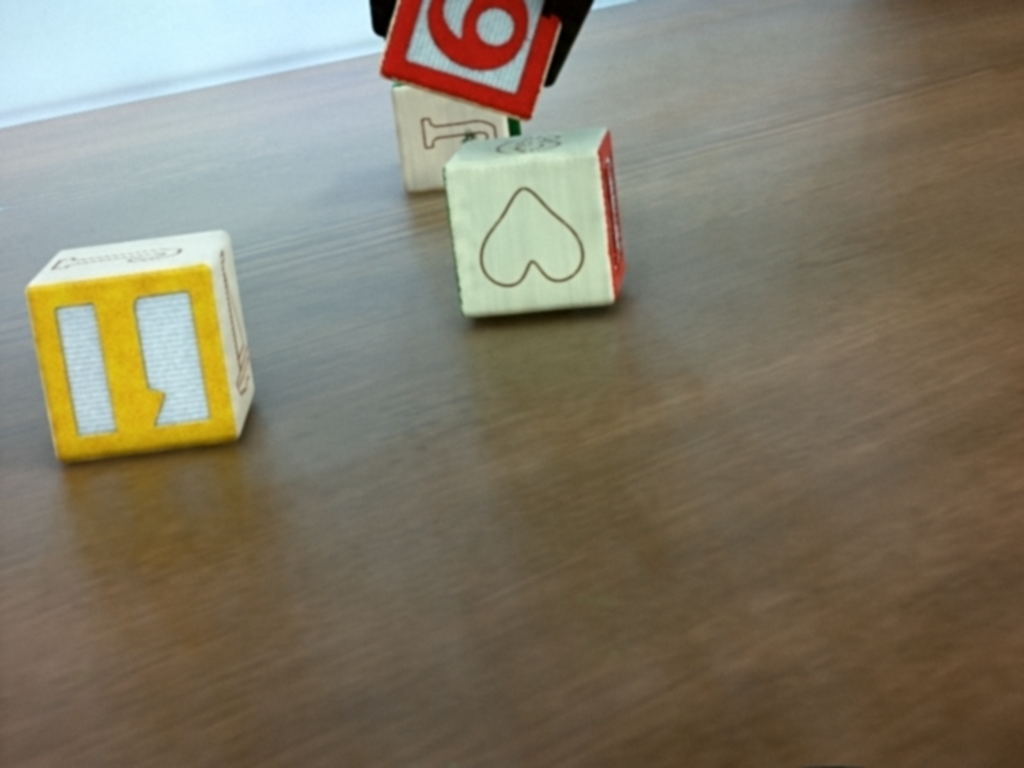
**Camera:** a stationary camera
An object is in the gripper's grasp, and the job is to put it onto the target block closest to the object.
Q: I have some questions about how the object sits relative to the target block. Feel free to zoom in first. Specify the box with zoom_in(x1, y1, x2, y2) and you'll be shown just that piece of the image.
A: zoom_in(110, 0, 650, 540)
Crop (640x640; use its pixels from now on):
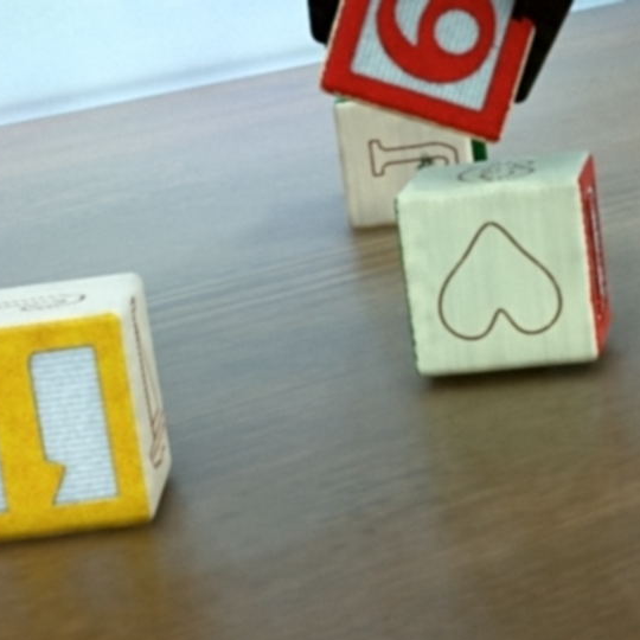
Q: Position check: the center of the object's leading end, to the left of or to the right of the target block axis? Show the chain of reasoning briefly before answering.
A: Bottom at x=404, y=117, target block at x=495, y=171
Gap along the axis ≈ 10.7 mm
Pushed straight on, it lands at x=412, y=183
Its miss has a component of 83.2 px left
Scale that way ≈ 6.12 px/mm
Offset = 83.2 / 6.12 = 13.6 mm
Answer: Left
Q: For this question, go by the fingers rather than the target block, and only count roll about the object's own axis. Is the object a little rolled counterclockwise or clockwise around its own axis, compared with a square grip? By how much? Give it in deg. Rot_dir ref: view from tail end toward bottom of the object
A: 9° counterclockwise
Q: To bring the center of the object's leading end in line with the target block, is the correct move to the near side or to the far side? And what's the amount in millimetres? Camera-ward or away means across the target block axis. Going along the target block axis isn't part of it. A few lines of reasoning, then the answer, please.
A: Bottom at x=404, y=117, target block at x=495, y=171
Gap along the axis ≈ 10.7 mm
Pushed straight on, it lands at x=412, y=183
Its miss has a component of 1.8 px to the near side
Scale that way ≈ 0.85 px/mm
Offset = 1.8 / 0.85 = 2.1 mm
Answer: 2.1 mm to the far side
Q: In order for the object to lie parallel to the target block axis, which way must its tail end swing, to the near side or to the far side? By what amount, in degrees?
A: 7° to the near side
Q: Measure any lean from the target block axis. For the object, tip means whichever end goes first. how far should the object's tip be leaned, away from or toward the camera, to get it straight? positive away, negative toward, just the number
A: +7°
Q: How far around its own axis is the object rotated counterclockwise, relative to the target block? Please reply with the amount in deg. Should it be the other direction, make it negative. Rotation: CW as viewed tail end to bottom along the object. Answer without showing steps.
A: 10
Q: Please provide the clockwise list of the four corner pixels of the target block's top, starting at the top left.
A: x=417, y=167, x=592, y=148, x=579, y=175, x=391, y=195
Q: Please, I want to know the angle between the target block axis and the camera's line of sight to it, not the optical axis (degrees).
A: 82
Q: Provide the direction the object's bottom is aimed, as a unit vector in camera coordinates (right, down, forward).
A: [-0.29, 0.95, 0.12]
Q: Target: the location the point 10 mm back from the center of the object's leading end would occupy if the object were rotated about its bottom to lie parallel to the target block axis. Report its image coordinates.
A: x=396, y=56
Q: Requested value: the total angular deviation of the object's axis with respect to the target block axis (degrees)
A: 25
